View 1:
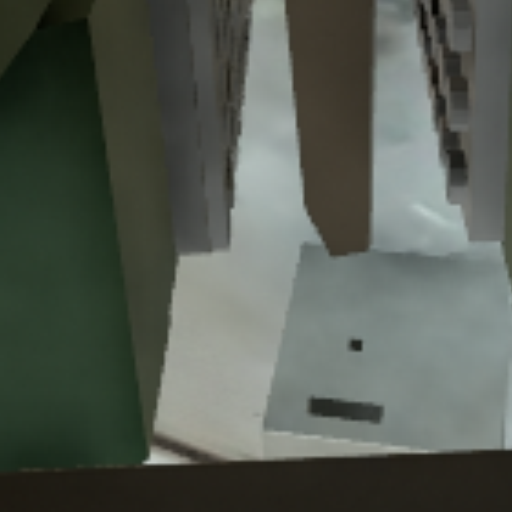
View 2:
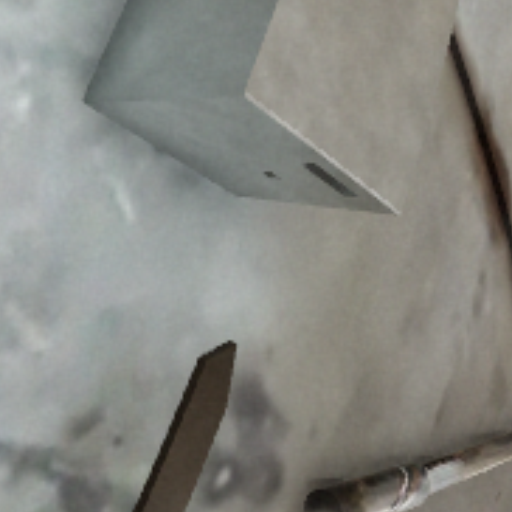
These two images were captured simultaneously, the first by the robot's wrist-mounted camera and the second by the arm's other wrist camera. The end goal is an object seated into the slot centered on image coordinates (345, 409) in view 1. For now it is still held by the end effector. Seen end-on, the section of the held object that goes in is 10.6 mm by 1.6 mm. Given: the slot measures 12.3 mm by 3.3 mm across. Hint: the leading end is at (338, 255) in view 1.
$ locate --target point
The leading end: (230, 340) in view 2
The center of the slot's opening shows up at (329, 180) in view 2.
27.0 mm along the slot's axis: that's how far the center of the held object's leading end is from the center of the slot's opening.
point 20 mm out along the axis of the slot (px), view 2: (285, 306)

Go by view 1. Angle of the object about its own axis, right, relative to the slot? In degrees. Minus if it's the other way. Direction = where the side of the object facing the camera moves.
-11

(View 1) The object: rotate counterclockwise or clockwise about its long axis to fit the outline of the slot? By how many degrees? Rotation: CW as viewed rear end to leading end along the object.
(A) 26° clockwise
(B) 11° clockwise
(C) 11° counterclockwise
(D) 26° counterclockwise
C

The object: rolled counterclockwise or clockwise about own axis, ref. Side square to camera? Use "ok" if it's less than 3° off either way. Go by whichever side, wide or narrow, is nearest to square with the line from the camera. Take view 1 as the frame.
clockwise
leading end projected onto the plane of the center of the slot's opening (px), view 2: (289, 180)
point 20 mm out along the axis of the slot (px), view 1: (341, 338)
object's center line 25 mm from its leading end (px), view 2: (170, 488)
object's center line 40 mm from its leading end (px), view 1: (330, 61)
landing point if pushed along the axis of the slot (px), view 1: (342, 355)

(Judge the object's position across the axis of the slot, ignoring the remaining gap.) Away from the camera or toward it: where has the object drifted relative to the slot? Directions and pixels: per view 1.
Away from it

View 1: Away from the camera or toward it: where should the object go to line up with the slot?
Toward it

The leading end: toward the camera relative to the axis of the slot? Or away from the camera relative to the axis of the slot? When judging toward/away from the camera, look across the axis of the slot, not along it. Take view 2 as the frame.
away

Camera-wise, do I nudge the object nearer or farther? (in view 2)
nearer
